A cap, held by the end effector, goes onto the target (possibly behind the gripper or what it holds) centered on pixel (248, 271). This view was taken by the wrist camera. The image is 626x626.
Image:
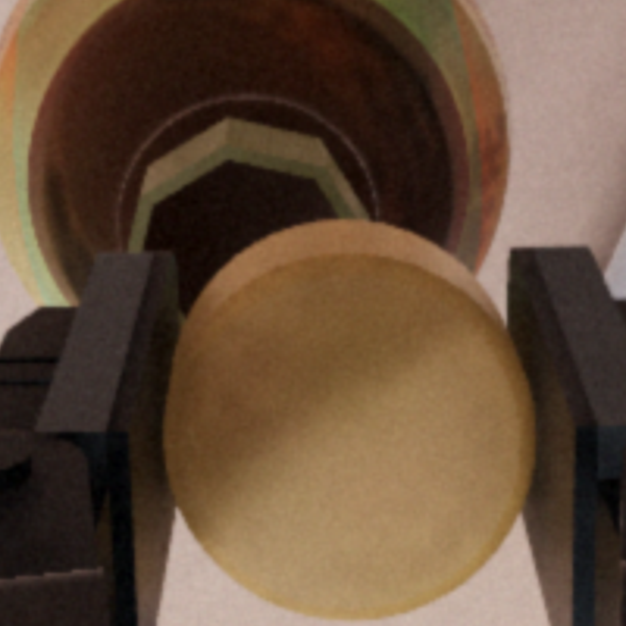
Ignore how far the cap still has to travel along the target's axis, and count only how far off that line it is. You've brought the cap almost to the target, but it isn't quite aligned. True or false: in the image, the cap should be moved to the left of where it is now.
True

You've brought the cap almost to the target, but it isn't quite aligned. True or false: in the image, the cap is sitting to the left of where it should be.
False

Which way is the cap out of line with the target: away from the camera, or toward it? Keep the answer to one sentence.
It is out of line away from the camera.

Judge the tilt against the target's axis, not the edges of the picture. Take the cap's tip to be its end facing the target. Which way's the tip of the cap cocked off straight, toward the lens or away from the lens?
Away
